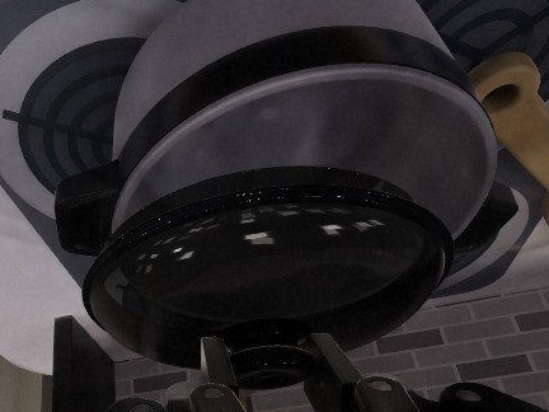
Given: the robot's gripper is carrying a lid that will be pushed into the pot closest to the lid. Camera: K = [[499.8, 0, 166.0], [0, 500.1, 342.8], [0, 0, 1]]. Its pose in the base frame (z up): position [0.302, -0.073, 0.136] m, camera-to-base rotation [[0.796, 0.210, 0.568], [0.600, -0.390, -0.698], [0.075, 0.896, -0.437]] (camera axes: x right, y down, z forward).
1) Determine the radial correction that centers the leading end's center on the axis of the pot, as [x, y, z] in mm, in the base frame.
[5.4, 14.3, 0.0]

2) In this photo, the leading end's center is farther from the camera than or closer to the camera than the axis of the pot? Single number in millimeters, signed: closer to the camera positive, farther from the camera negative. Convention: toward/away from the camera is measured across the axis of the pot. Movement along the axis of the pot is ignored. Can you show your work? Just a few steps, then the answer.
Leading end at (255, 272), pot at (292, 237)
Gap along the axis ≈ 8.0 mm
Pushed straight in, it lands at (251, 253)
Its miss has a component of 6.5 px farther from the camera
Scale that way ≈ 1.65 px/mm
Offset = 6.5 / 1.65 = 3.9 mm
Answer: -3.9

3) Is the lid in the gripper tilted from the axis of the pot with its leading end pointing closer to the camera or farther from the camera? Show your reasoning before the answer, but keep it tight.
Leading end at (255, 272)
30 mm back along its center line: (264, 352)
If it were straight, that would be at (269, 349)
The difference has a component of 2.8 px farther from the camera
At about 1.23 px/mm, that's 2.8 / 1.23 = 2.3 mm
Its rear end leans asin(2.3 / 30) = 4° that way, so its leading end points closer to the camera
Answer: closer

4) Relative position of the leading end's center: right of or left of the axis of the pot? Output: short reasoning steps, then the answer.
Leading end at (255, 272), pot at (292, 237)
Gap along the axis ≈ 8.0 mm
Pushed straight in, it lands at (251, 253)
Its miss has a component of 43.4 px left
Scale that way ≈ 2.93 px/mm
Offset = 43.4 / 2.93 = 14.8 mm
Answer: left

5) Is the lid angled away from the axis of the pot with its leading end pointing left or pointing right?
right

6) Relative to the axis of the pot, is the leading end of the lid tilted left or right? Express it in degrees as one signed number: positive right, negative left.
4

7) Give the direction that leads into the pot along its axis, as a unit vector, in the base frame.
[0.00, 0.00, -1.00]

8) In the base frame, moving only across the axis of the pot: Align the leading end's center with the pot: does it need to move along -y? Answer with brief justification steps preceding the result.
Move right ≈ 14.8 mm, along [0.58, 0.81, 0.00]
Move farther from the camera ≈ -3.9 mm, along [0.81, -0.58, 0.00]
y: 14.8 × 0.81 + -3.9 × -0.58 = 14.3 mm
Answer: no
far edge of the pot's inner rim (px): (303, 314)
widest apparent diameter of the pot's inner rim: 376 px
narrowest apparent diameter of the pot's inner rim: 218 px
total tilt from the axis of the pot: 6°
